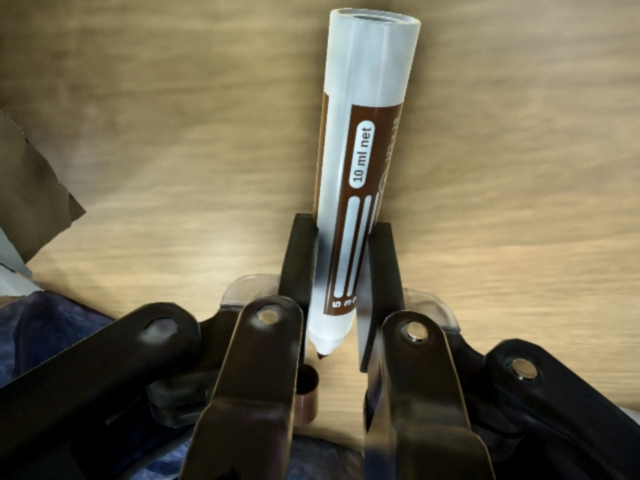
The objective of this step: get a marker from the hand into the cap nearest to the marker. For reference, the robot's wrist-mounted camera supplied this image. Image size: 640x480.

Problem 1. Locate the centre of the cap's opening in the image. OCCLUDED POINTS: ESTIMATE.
(301, 378)

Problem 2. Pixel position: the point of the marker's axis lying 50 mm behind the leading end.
(339, 254)

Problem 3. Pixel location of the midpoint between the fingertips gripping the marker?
(339, 246)

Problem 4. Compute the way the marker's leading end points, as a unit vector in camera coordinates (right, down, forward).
[-0.09, 0.79, 0.60]

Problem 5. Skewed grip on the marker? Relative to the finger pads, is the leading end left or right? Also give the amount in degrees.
left, 0.6°

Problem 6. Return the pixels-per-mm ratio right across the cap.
2.4

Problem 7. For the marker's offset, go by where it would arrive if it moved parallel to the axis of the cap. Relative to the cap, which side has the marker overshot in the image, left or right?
Right

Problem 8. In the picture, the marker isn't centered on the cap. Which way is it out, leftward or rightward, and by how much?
Rightward, 7.7 mm

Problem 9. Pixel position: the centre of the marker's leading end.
(323, 357)

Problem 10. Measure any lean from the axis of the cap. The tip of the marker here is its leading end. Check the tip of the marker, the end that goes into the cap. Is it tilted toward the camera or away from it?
Toward the camera

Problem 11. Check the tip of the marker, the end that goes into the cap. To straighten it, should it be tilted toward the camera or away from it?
Away from it

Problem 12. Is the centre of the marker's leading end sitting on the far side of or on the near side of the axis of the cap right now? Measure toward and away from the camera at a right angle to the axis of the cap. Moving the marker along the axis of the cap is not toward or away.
near side

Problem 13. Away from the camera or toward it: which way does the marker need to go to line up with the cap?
away

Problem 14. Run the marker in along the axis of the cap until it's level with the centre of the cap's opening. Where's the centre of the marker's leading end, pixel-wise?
(318, 391)

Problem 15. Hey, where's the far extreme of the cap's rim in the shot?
(303, 364)
